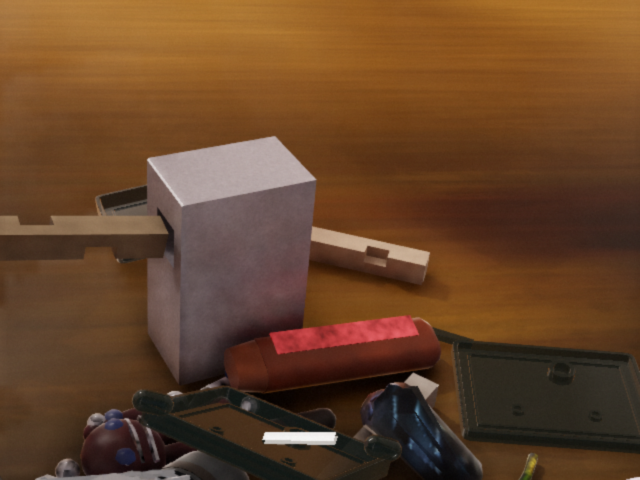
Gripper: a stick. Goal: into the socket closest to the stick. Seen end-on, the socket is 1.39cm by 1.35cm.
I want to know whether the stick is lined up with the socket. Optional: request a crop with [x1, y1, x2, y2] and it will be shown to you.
[40, 160, 230, 350]
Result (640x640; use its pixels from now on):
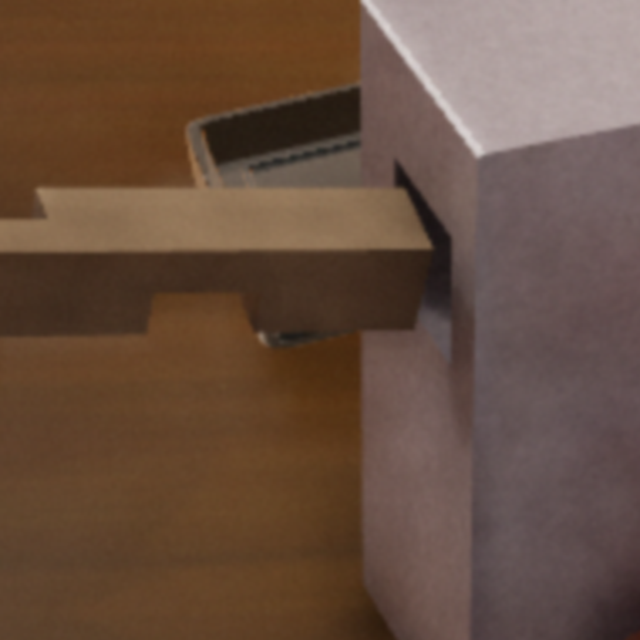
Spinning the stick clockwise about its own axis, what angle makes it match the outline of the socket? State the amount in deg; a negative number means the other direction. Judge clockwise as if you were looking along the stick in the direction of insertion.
-4.2
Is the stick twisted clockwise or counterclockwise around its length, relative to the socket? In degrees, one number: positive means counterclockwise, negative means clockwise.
-4.2
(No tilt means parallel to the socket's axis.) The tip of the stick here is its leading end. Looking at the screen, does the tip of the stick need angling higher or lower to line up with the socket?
Higher
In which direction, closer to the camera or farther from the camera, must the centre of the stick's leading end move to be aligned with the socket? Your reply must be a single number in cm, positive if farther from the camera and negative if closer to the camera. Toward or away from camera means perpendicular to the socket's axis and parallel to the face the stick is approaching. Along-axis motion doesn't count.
0.30
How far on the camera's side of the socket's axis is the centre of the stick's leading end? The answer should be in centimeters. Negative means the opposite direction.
0.30
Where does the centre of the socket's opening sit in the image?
(422, 260)
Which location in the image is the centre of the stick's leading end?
(409, 259)
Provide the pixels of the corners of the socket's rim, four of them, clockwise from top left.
(394, 157), (452, 237), (450, 365), (394, 282)
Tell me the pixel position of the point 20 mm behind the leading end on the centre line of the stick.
(187, 260)
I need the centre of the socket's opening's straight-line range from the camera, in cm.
33.7 cm
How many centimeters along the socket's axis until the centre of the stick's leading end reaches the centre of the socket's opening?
0.21 cm
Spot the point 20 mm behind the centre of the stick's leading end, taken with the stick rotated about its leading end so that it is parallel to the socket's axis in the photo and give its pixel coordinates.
(189, 304)
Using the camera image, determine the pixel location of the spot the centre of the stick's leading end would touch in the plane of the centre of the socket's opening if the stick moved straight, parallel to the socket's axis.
(431, 254)
